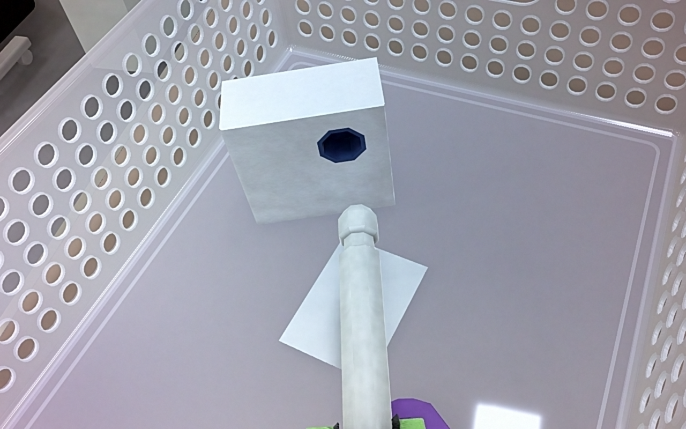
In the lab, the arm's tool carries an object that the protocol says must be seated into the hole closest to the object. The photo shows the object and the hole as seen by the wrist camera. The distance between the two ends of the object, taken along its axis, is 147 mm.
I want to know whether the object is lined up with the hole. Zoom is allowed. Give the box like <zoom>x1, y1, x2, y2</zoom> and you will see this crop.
<zoom>210, 70, 460, 320</zoom>
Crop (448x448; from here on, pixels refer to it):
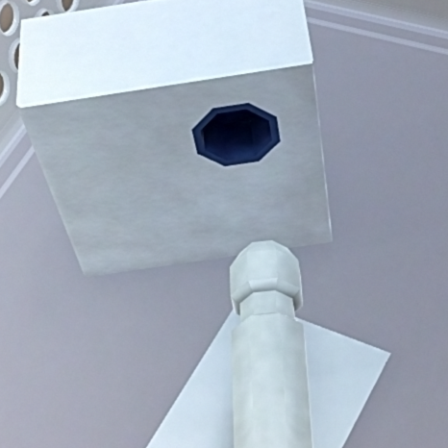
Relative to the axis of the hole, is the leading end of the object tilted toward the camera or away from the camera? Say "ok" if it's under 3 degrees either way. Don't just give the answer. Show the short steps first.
If it were straight, the object would be seen about 52° from end-on
It's seen about 50° from end-on
Its rear end leans 52 - 50 = 2° toward the camera, so its leading end points away from the camera
Answer: ok
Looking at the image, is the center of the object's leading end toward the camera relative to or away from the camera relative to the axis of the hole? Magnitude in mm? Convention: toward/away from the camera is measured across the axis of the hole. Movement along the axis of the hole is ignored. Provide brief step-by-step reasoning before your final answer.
Leading end at (264, 255), hole at (236, 135)
Gap along the axis ≈ 34.7 mm
Pushed straight in, it lands at (248, 116)
Its miss has a component of 17.4 px toward the camera
Scale that way ≈ 3.56 px/mm
Offset = 17.4 / 3.56 = 4.9 mm
Answer: toward, 4.9 mm
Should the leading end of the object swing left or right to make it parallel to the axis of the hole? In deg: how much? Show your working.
Leading end at (264, 255)
30 mm back along its center line: (271, 397)
If it were straight, that would be at (281, 400)
The difference has a component of 9.8 px left
At about 6.2 px/mm, that's 9.8 / 6.2 = 1.6 mm
Its rear end leans asin(1.6 / 30) = 3° that way, so its leading end points right
Answer: left, 3 degrees
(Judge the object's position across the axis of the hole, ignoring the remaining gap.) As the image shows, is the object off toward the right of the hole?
Yes
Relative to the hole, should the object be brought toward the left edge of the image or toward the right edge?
It should be brought toward the left edge.
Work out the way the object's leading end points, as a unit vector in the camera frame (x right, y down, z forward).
[-0.02, -0.77, 0.64]
